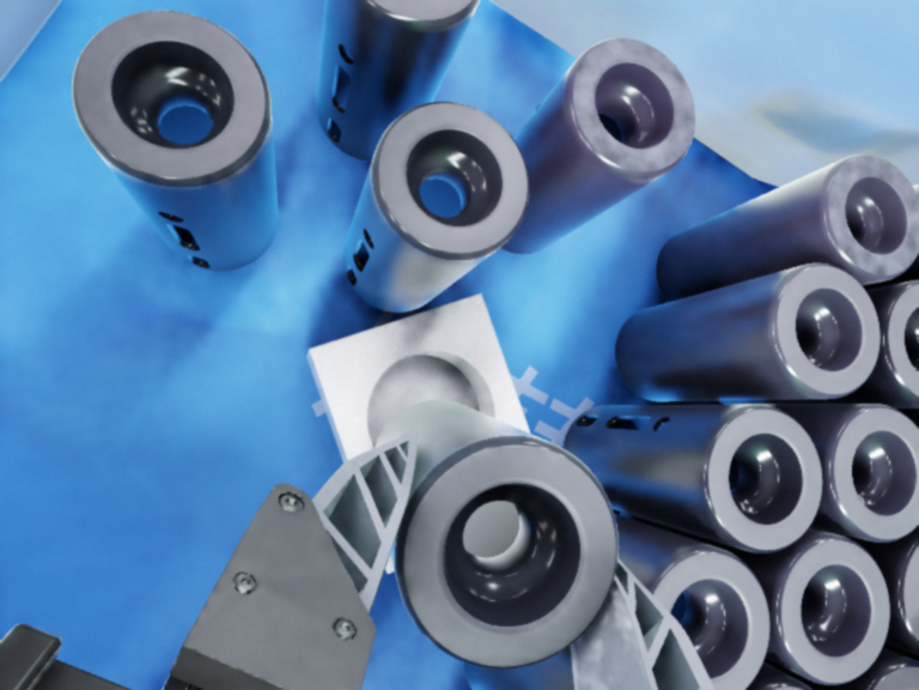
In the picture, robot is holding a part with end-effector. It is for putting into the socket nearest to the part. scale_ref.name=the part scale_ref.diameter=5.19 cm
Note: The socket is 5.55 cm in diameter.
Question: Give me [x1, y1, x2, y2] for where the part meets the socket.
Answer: [350, 280, 750, 680]
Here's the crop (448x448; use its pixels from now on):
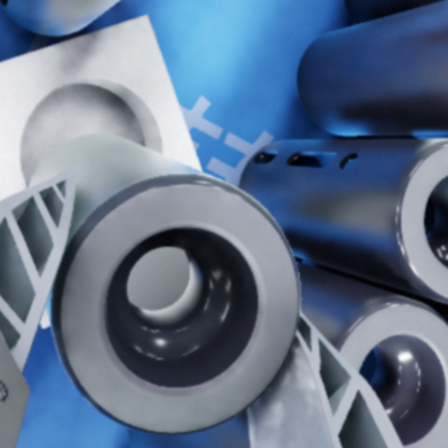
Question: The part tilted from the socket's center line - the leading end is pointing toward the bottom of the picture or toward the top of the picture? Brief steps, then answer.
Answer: Leading end at [97, 205]
50 mm back along its center line: [124, 236]
If it were straight, that would be at [138, 220]
The difference has a component of 15.6 px toward the bottom of the picture
At about 3.53 px/mm, that's 15.6 / 3.53 = 4.4 mm
Its rear end leans asin(4.4 / 50) = 5° that way, so its leading end points toward the top of the picture
Answer: Up
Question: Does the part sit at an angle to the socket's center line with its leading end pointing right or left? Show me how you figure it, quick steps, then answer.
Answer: Leading end at [97, 205]
50 mm back along its center line: [124, 236]
If it were straight, that would be at [138, 220]
The difference has a component of 13.8 px left
At about 3.31 px/mm, that's 13.8 / 3.31 = 4.2 mm
Its rear end leans asin(4.2 / 50) = 5° that way, so its leading end points right
Answer: Right
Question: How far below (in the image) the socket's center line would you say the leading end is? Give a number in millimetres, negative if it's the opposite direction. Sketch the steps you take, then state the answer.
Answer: Leading end at [97, 205], socket at [93, 151]
Gap along the axis ≈ 8.4 mm
Pushed straight in, it lands at [92, 203]
Its miss has a component of 51.2 px toward the bottom of the picture
Scale that way ≈ 2.69 px/mm
Offset = 51.2 / 2.69 = 19.0 mm
Answer: +19.0
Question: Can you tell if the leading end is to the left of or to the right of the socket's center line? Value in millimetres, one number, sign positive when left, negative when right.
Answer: +0.2
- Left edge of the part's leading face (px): [25, 205]
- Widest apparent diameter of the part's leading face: 146 px
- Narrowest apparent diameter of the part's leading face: 139 px
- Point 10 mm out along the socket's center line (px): [99, 152]
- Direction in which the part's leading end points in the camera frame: [-0.19, 0.01, 0.98]
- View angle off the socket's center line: 13°
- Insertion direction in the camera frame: [-0.27, 0.10, 0.96]
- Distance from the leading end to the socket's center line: 19.0 mm
